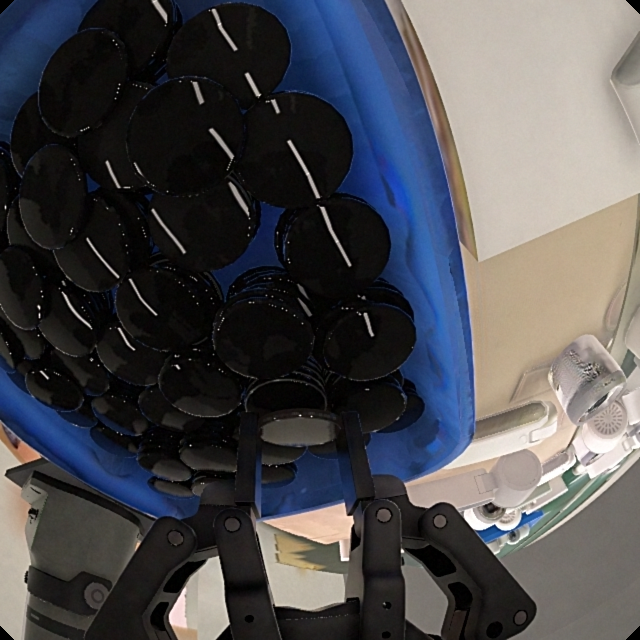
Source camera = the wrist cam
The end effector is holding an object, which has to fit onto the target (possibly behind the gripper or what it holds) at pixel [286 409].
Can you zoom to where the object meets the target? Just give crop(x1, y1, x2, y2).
crop(210, 330, 370, 490)
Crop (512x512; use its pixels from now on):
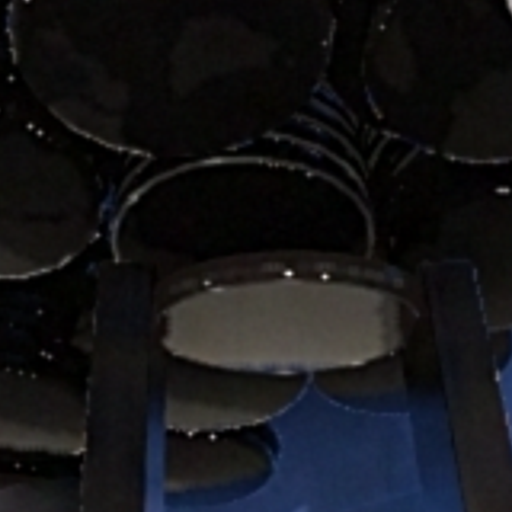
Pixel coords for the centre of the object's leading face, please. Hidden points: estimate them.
(286, 308)
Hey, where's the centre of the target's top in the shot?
(243, 255)
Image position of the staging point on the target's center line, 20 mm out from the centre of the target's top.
(248, 381)
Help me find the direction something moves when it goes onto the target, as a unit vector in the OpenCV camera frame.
[-0.10, -0.57, 0.81]
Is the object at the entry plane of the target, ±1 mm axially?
No
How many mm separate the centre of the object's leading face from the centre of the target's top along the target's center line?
9.5 mm
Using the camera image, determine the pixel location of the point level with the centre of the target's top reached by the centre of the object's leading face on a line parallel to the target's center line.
(282, 251)
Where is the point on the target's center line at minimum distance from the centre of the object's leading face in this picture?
(245, 312)
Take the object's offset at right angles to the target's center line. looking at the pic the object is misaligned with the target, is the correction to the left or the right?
to the left
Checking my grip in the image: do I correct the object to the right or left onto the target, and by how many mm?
Left, 5.3 mm
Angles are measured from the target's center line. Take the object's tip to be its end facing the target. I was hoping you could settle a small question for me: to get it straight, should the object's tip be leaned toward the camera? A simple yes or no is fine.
No
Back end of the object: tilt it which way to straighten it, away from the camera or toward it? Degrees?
Toward the camera, 13°
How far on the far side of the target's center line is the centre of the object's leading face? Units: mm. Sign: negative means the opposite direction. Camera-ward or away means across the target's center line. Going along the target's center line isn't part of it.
-0.4
